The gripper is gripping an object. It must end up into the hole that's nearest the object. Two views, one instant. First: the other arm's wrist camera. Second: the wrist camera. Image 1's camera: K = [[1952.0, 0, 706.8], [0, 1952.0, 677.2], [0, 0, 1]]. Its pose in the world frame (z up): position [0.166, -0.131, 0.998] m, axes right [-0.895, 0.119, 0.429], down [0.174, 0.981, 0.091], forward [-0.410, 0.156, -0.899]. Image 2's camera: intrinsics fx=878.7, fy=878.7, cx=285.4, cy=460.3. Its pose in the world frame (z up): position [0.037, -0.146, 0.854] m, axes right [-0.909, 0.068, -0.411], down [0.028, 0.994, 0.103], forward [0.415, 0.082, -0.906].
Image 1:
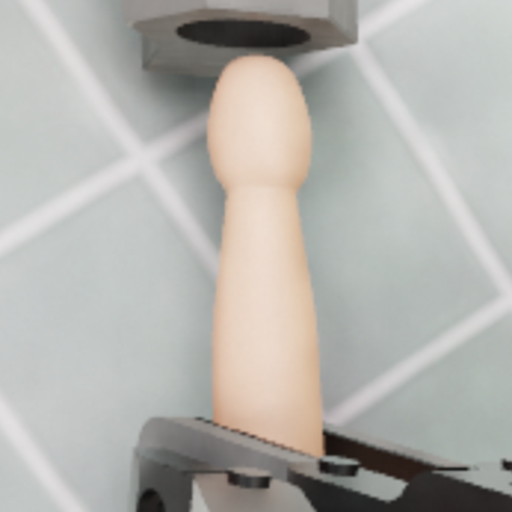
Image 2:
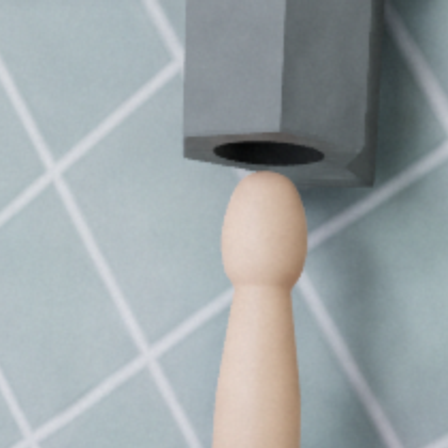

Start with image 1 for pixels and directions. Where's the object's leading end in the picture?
[257, 57]
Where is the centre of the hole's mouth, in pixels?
[243, 34]
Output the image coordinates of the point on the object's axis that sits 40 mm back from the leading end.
[265, 352]
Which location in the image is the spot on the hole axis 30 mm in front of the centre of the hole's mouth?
[251, 255]
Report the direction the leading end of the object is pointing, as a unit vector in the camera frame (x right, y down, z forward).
[0.00, -0.99, -0.11]
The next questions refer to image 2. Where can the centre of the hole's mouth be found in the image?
[269, 154]
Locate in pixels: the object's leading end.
[267, 172]
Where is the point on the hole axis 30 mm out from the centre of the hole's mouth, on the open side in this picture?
[261, 340]
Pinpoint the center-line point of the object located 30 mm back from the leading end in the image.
[259, 361]
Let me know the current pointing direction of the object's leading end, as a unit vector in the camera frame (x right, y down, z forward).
[0.04, -0.99, -0.14]
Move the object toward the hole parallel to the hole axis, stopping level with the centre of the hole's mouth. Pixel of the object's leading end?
[268, 150]
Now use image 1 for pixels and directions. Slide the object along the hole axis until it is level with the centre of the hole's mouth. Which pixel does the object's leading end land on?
[257, 31]
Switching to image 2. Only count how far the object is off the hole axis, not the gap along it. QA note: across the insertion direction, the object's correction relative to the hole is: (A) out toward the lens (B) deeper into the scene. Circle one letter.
B
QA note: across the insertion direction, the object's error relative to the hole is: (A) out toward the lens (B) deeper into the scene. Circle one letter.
A
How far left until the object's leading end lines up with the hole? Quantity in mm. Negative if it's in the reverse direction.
-0.1
